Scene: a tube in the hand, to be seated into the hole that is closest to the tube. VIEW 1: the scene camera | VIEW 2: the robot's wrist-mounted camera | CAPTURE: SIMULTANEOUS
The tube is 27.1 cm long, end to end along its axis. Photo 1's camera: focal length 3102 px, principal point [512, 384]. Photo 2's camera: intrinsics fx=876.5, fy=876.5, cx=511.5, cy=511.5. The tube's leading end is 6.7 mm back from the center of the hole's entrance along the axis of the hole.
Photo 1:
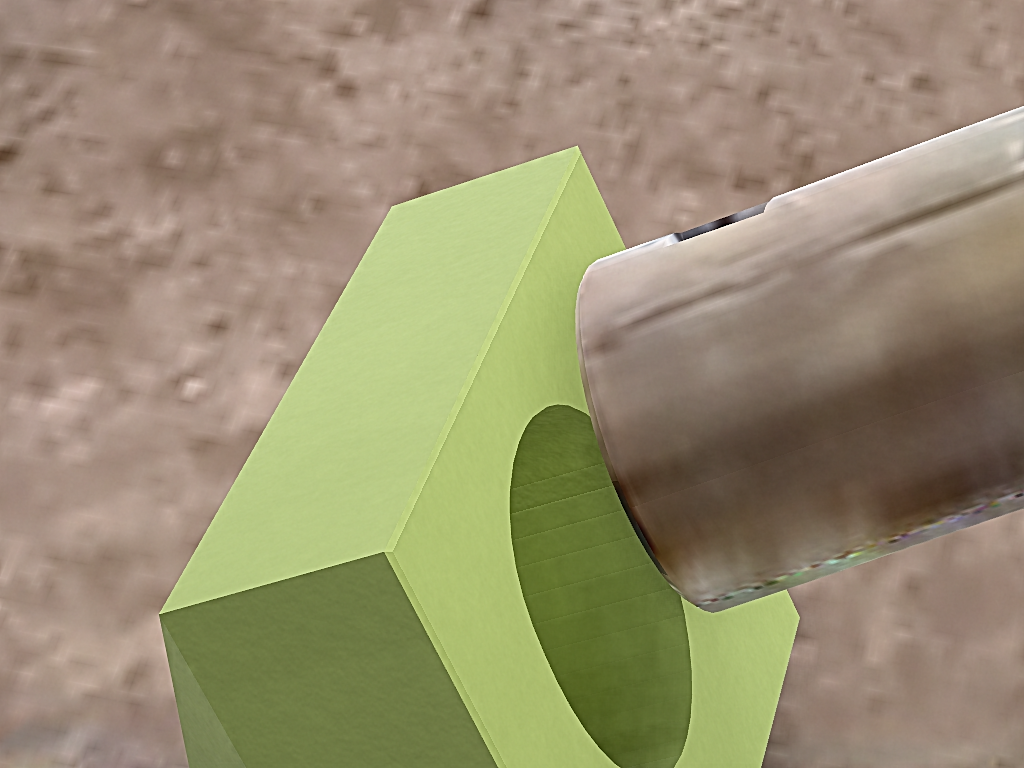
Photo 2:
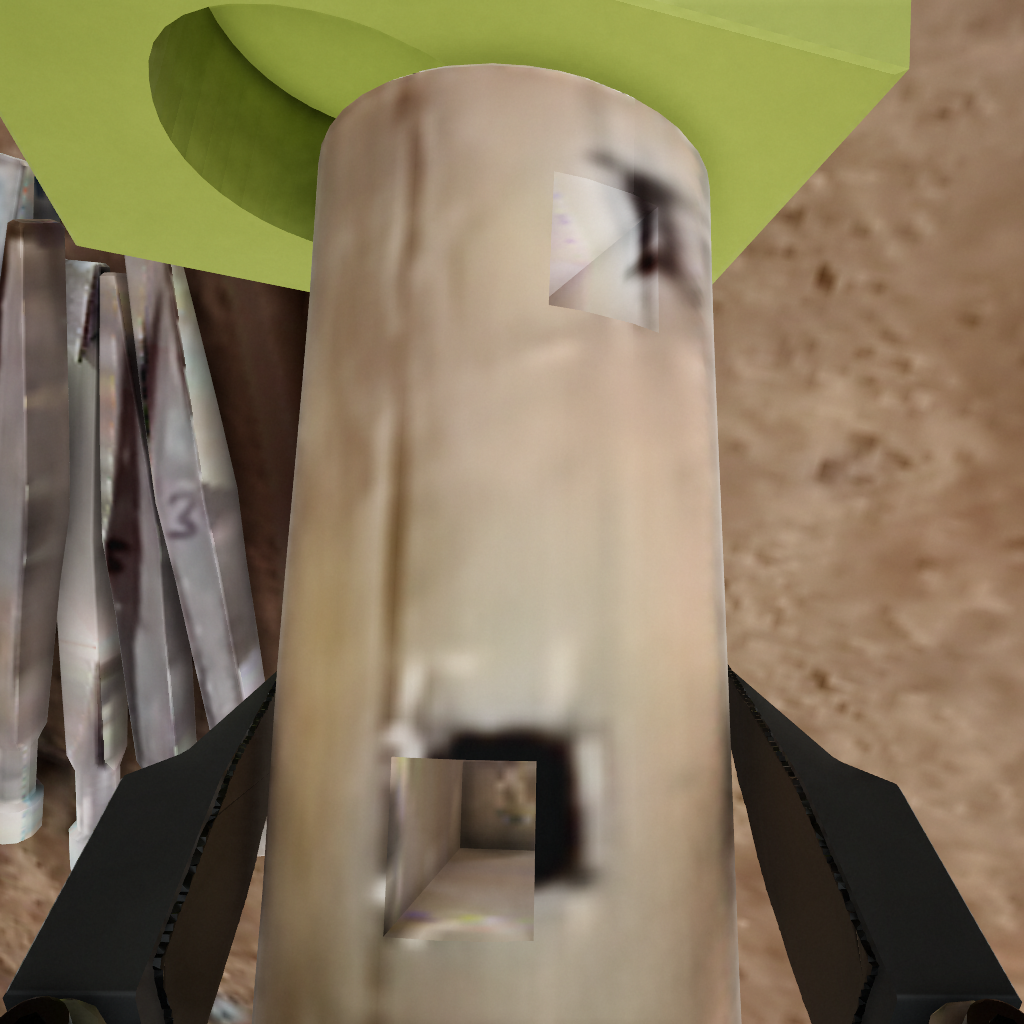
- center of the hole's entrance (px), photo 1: [605, 593]
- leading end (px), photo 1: [648, 441]
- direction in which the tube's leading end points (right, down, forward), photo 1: [-0.90, 0.32, 0.30]
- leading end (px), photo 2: [507, 193]
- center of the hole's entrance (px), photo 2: [339, 156]
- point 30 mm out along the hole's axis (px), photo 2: [309, 315]
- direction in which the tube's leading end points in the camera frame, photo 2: [0.02, -0.98, 0.21]
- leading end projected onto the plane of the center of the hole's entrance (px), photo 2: [512, 157]
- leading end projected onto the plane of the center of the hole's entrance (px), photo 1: [613, 451]

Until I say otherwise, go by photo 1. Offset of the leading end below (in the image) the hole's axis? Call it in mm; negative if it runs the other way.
-23

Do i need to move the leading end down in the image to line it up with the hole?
yes

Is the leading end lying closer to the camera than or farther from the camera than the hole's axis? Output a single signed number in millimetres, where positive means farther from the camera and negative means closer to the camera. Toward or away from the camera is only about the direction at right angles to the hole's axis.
21

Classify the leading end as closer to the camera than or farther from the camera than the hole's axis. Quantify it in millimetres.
farther, 21 mm

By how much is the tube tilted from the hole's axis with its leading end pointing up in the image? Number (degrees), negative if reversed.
-3

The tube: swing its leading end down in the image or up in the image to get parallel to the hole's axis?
up

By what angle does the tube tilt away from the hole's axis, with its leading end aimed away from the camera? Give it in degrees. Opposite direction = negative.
-5

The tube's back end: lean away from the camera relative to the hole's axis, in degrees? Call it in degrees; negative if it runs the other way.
5

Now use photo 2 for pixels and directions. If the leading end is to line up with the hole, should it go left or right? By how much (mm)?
left, 29 mm

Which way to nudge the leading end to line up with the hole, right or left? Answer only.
left

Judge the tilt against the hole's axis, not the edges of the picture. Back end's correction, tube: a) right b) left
b
